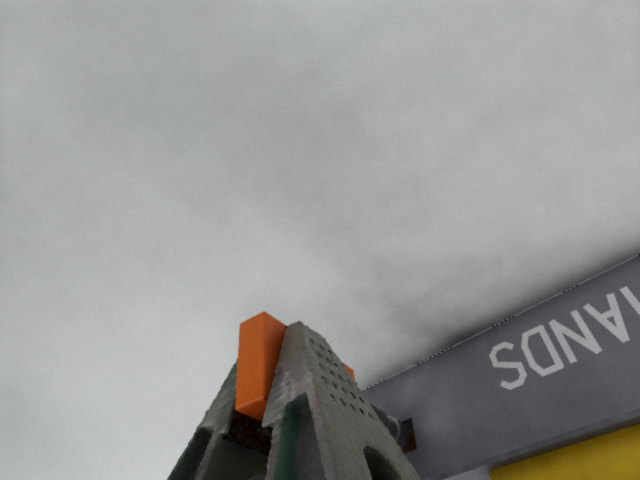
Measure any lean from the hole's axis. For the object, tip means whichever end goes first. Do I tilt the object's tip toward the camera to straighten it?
Yes.
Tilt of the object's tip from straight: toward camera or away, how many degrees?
Away, 13.0°
